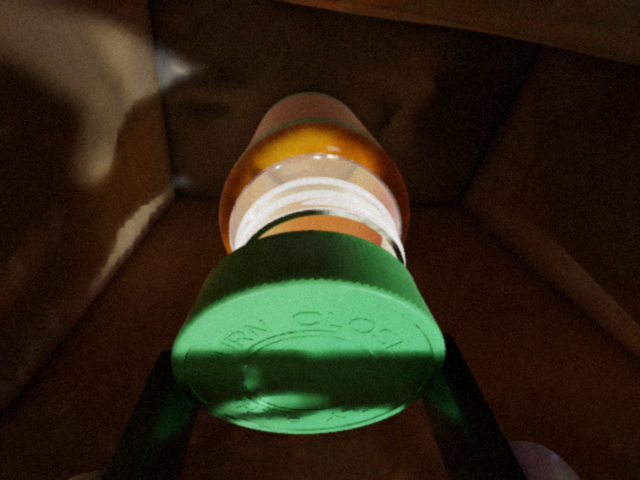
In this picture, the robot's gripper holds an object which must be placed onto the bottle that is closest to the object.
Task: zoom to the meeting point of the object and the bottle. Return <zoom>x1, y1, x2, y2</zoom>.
<zoom>180, 110, 490, 420</zoom>
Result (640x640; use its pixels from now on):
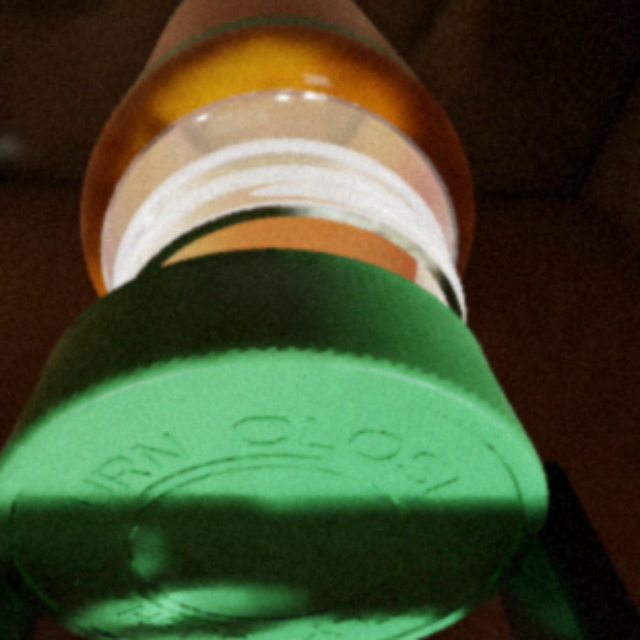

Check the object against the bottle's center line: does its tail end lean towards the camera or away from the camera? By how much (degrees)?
0°

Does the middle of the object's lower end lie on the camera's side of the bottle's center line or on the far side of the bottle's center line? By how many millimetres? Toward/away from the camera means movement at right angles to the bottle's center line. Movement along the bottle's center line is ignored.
3 mm to the far side

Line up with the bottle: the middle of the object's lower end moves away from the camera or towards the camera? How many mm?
3 mm towards

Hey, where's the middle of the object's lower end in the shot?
x=269, y=434

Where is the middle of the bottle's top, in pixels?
x=290, y=365

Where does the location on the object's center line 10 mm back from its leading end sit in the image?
x=270, y=491

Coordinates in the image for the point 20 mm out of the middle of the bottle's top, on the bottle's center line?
x=298, y=466

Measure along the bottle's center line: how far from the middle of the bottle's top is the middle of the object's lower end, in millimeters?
12 mm

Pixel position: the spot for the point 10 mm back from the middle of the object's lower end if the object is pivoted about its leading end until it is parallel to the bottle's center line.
x=270, y=491

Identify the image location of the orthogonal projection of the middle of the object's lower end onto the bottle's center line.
x=295, y=421

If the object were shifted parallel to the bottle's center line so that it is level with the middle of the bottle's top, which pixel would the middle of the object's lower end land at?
x=267, y=378

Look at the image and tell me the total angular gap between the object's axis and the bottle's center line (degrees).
1
